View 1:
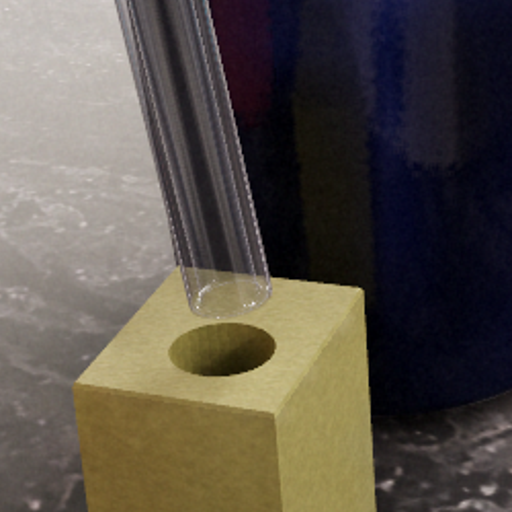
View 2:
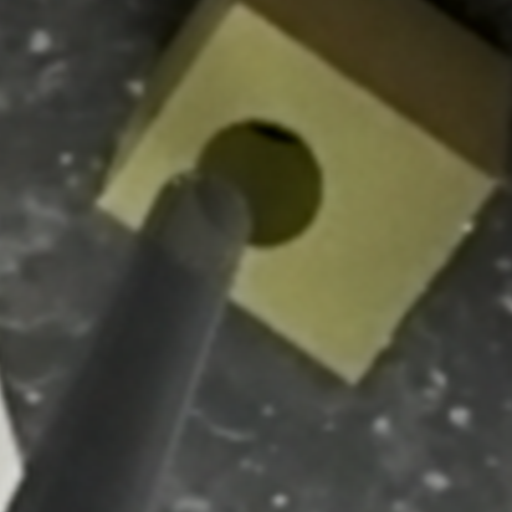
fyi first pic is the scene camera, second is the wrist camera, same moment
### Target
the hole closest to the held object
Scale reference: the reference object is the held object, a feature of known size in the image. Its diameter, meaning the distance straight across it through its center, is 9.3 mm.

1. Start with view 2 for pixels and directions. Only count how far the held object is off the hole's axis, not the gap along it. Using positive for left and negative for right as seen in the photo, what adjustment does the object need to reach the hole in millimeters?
-4.1 mm
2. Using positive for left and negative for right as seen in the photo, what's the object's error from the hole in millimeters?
+4.1 mm
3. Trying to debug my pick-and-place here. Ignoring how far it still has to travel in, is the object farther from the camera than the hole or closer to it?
Farther
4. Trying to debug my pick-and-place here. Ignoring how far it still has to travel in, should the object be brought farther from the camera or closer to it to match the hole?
Closer
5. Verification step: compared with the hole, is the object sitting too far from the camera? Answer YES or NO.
YES
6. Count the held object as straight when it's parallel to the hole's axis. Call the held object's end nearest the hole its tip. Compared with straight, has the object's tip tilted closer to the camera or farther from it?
Farther from the camera.
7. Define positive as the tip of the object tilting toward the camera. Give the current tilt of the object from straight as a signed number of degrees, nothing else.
-7.4
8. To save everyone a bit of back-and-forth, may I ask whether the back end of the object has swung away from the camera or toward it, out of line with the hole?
Toward
